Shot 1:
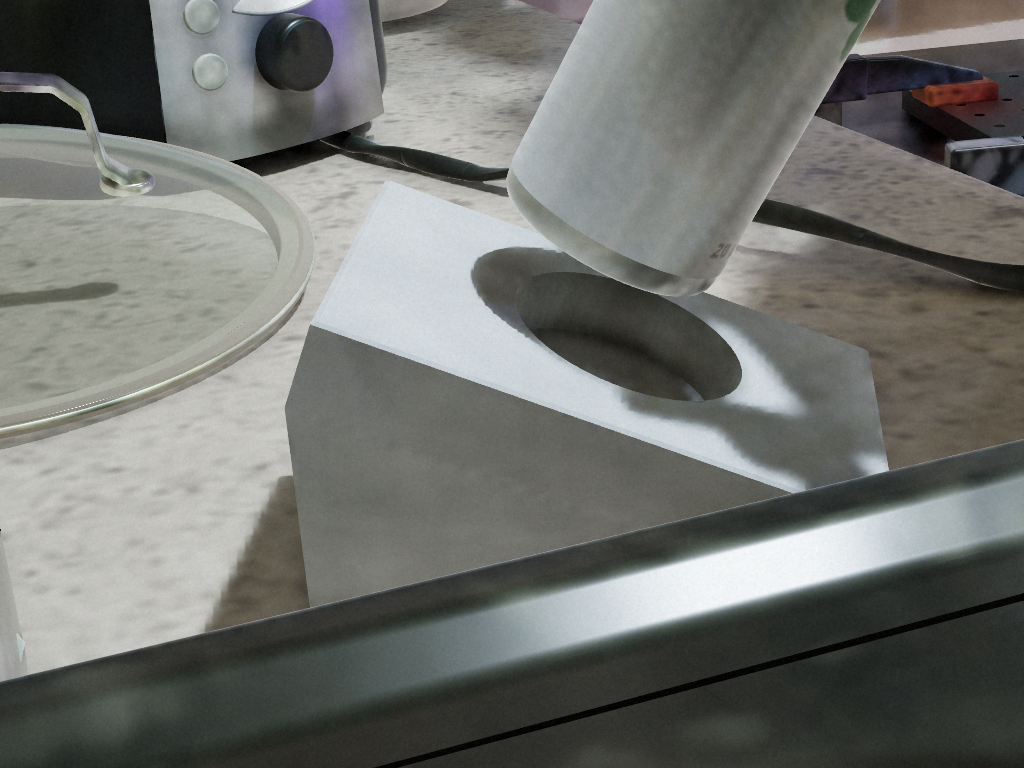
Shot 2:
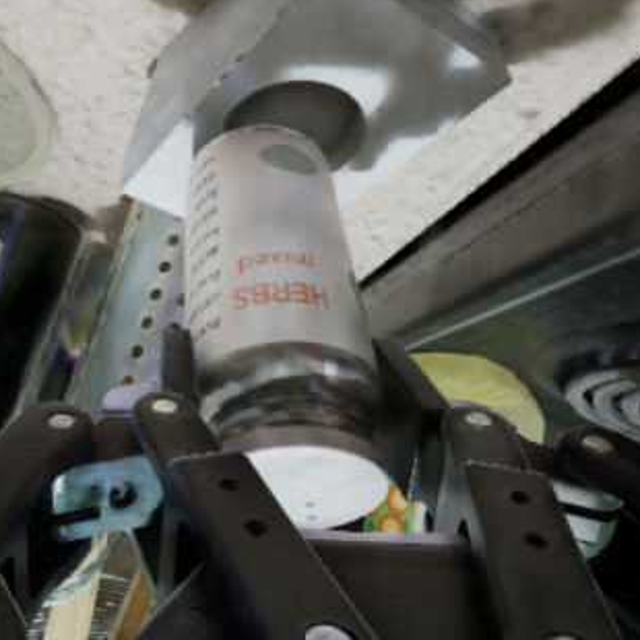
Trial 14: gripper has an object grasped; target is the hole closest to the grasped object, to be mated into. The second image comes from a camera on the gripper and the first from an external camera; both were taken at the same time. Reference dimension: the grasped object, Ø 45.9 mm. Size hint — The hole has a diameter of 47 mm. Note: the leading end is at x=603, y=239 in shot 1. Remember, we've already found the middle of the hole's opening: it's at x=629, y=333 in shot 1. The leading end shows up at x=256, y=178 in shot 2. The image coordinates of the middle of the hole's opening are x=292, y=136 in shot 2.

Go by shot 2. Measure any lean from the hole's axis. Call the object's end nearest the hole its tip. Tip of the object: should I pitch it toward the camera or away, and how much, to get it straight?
Toward, 8.1°

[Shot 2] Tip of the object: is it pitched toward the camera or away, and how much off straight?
Away, 8.1°

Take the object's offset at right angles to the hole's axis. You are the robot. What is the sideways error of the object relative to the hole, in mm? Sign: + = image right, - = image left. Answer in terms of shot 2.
-12.5 mm

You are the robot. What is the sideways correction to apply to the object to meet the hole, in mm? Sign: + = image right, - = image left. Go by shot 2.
+12.5 mm

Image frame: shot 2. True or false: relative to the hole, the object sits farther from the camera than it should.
True

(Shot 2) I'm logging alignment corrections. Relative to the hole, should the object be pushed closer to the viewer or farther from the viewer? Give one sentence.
It should be pushed closer to the viewer.

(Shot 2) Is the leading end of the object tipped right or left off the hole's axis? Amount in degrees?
Left, 2.2 degrees

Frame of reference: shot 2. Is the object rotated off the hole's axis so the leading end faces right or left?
Left
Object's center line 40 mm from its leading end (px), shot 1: x=703, y=58
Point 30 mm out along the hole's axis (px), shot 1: x=684, y=197
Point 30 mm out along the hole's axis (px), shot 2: x=300, y=207
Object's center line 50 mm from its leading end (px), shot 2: x=270, y=296
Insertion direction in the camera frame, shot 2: [0.04, -0.80, 0.60]
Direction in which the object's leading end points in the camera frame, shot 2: [0.03, -0.71, 0.71]
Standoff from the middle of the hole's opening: 13.8 mm
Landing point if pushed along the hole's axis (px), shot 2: x=254, y=147
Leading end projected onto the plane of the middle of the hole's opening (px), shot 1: x=580, y=300

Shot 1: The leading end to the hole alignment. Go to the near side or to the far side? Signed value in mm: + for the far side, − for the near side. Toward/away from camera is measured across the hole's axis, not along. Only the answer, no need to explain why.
-6.1

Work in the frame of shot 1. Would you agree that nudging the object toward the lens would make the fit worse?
No

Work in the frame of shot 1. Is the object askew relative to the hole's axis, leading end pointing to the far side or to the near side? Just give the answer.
Near side
